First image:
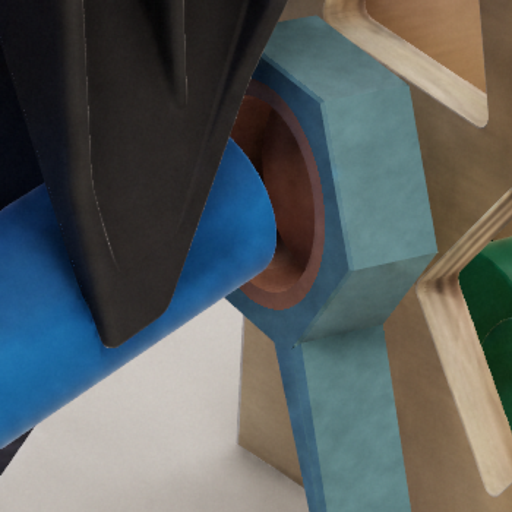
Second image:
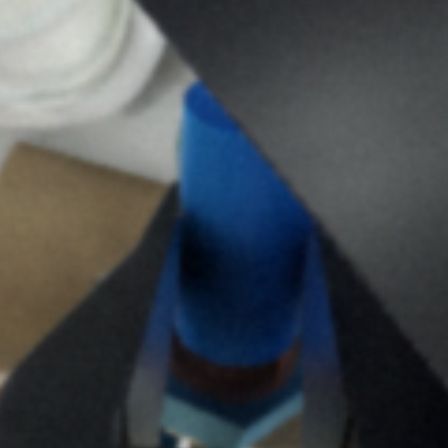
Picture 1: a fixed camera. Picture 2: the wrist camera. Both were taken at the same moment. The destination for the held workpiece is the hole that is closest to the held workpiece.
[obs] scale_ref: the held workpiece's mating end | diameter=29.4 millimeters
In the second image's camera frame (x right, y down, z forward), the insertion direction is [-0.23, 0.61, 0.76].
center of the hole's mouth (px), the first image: (259, 194)
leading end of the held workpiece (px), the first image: (210, 191)
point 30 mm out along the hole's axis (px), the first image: (92, 228)
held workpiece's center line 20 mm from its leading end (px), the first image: (116, 252)
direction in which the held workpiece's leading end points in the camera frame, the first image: [0.67, -0.47, 0.57]
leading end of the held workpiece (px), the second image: (236, 325)
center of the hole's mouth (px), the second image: (228, 336)
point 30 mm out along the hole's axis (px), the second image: (255, 268)
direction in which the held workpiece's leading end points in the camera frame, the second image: [-0.08, 0.82, 0.56]
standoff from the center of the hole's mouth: 0.9 cm
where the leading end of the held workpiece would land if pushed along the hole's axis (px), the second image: (229, 343)
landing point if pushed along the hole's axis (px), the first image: (257, 182)
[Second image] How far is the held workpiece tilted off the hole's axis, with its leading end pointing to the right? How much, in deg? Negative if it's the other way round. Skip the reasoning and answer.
13
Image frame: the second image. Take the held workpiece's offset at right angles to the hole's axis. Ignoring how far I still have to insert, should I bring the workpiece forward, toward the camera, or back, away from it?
I should bring it back.
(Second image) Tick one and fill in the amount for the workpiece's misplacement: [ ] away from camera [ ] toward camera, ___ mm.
Toward camera, 2 mm
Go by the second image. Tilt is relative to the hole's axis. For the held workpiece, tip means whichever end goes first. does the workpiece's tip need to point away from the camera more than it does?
yes
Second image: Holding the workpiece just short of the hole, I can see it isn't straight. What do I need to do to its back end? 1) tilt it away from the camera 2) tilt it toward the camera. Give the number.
2
